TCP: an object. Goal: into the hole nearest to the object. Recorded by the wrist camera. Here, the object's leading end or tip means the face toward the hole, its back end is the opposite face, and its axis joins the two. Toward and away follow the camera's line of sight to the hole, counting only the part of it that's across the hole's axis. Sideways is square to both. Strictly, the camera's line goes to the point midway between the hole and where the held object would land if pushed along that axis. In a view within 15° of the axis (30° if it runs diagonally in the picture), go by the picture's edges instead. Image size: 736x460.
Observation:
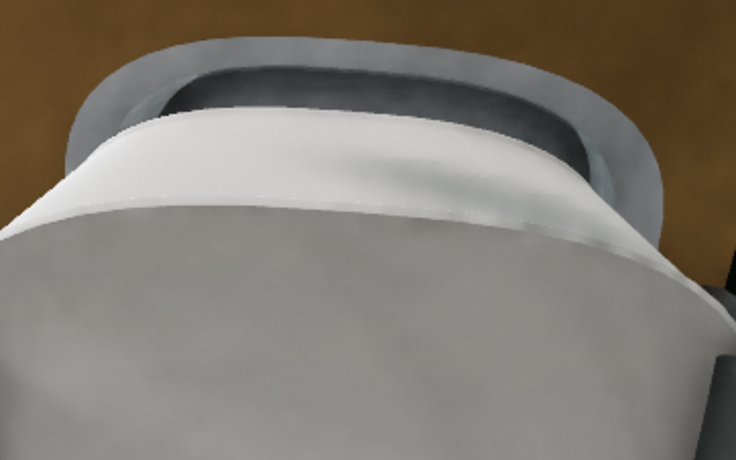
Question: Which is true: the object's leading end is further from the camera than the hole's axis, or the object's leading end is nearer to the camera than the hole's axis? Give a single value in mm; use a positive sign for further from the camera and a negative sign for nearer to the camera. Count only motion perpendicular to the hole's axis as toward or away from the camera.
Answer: +1

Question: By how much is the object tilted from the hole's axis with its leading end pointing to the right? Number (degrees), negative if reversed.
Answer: -7

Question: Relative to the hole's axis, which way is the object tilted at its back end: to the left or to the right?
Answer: Right
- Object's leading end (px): x=335, y=262
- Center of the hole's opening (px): x=349, y=227
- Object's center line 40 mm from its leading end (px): x=333, y=412
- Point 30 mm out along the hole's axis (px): x=324, y=289
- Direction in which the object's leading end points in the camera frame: [0.03, -0.39, 0.92]
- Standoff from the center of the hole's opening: 17 mm
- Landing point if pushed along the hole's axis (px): x=347, y=230
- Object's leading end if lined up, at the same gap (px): x=336, y=258
